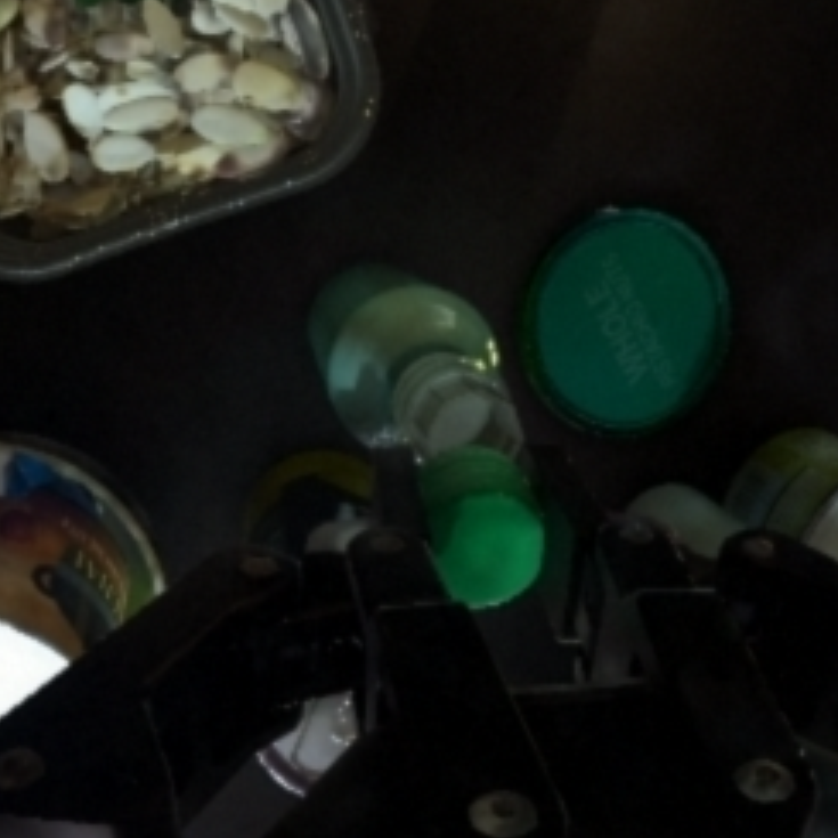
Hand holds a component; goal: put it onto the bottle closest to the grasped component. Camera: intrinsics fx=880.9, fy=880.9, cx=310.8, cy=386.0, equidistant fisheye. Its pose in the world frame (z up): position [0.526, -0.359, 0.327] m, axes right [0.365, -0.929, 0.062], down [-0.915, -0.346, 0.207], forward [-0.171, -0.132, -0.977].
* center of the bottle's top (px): (475, 439)
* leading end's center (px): (467, 502)
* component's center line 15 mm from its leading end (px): (478, 539)
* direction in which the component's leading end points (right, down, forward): [0.02, -0.32, 0.95]
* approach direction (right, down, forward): [-0.06, -0.21, 0.98]
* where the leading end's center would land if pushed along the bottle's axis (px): (461, 495)
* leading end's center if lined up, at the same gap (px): (481, 445)
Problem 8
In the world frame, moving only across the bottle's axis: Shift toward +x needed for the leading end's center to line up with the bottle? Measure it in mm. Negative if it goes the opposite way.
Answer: 11.6
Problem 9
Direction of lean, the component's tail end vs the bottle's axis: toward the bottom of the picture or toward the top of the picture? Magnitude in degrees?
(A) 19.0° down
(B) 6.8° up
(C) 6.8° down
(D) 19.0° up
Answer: C
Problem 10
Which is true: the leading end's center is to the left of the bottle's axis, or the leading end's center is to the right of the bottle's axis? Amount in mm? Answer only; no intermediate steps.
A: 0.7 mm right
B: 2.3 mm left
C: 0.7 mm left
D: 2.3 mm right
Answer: B
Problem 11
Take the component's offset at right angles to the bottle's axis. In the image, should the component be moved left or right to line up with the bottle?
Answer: Right
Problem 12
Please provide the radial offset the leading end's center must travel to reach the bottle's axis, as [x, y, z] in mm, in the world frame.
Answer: [11.6, 2.1, 0.0]
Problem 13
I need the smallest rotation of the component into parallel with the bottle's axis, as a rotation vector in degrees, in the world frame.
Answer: [2, 8, 0]
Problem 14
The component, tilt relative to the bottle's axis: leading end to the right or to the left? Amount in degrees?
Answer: right, 4.6°
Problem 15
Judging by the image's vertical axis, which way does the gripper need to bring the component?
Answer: Up
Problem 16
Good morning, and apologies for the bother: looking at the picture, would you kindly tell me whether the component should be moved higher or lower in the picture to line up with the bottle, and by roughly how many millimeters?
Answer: Higher, by 11.6 mm
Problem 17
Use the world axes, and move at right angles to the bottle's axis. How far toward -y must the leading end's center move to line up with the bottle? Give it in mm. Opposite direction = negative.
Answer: -2.1
